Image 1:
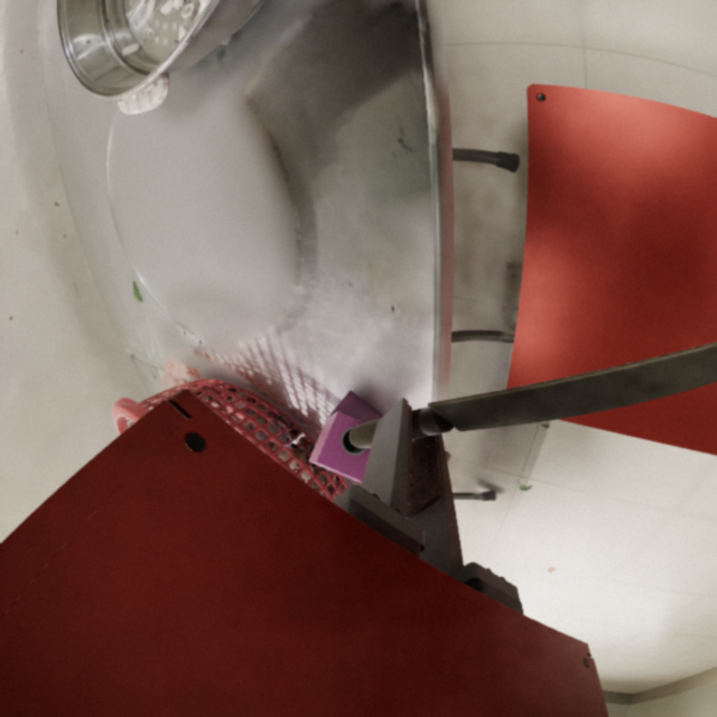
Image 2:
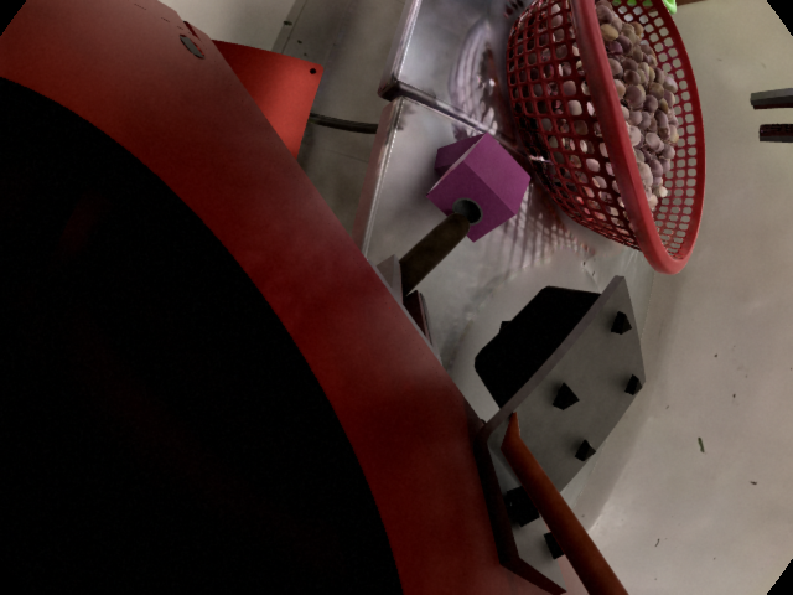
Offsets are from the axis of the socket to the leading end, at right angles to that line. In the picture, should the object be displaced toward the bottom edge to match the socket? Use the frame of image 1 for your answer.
Yes
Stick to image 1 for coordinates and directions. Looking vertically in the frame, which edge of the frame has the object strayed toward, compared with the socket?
The top edge
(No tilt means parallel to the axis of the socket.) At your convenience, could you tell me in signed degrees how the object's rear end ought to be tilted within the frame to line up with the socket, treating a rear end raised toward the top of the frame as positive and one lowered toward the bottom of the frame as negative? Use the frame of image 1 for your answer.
-2°
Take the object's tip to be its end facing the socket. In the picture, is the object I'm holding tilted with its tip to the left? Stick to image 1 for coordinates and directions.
Yes
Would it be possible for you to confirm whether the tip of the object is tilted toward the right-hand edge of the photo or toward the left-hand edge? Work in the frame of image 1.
It is tilted toward the left-hand edge.
